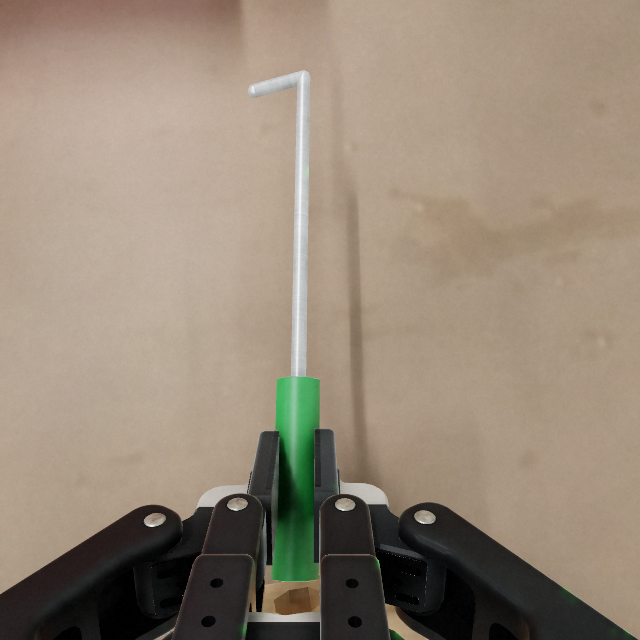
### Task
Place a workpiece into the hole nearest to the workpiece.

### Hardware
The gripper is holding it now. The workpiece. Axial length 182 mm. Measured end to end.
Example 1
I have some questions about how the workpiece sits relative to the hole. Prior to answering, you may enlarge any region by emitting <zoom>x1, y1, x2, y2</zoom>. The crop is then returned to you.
<zoom>200, 340, 500, 640</zoom>
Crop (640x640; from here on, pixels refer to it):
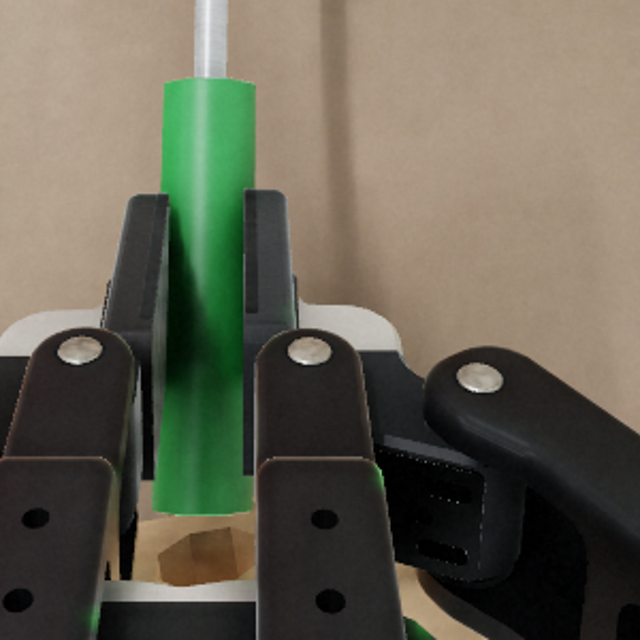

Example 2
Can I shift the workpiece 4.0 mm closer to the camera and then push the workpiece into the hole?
Not yet. That move goes the wrong way. Swing the workpiece's tail end 11.1° left and 17.8° closer to the camera, pivoting on its leading end. Shift the workpiece 4.0 mm farther from the camera. Then slide it straight in.

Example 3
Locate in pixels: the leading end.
[202, 509]

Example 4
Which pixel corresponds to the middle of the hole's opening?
[209, 557]

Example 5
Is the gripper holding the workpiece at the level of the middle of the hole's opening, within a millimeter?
No

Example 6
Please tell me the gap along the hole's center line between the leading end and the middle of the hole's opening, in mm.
9.0

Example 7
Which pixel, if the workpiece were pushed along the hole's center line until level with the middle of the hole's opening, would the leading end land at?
[212, 571]

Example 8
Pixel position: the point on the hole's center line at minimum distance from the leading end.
[199, 496]
